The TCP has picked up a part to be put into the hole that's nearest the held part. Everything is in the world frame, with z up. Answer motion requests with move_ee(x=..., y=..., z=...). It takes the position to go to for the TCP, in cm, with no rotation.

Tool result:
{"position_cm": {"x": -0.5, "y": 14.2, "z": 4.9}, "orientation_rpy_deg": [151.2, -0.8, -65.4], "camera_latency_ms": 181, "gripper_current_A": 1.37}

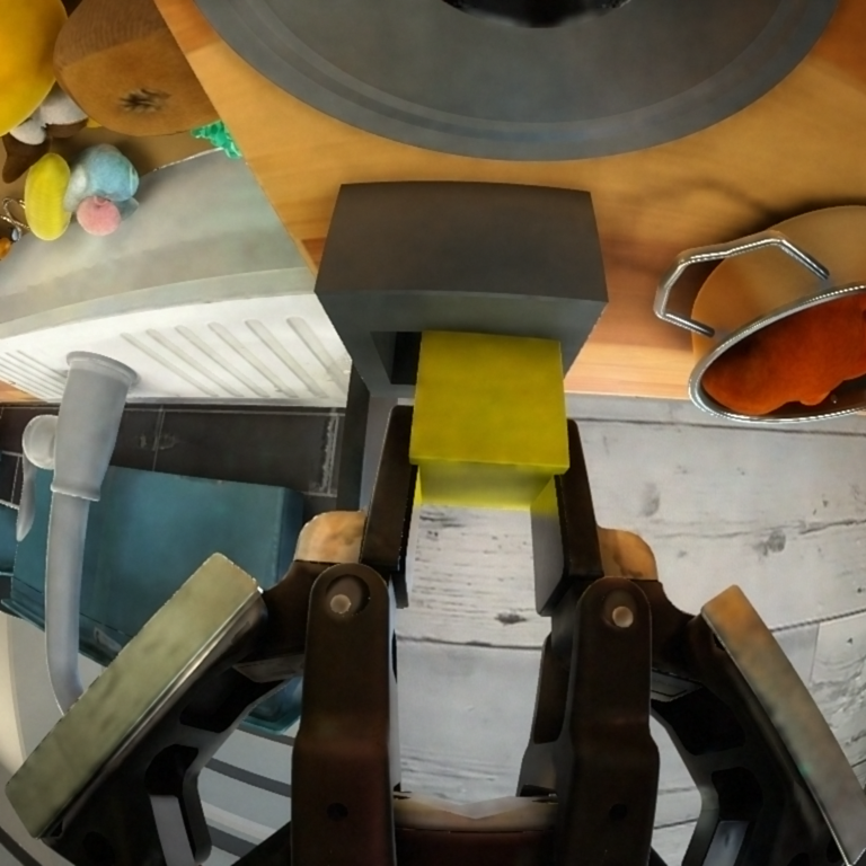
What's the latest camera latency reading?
181 ms

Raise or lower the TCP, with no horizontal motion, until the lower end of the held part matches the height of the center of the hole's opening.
move_ee(x=-0.5, y=14.2, z=4.6)

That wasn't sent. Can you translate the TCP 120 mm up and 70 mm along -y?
move_ee(x=-0.5, y=7.2, z=16.9)
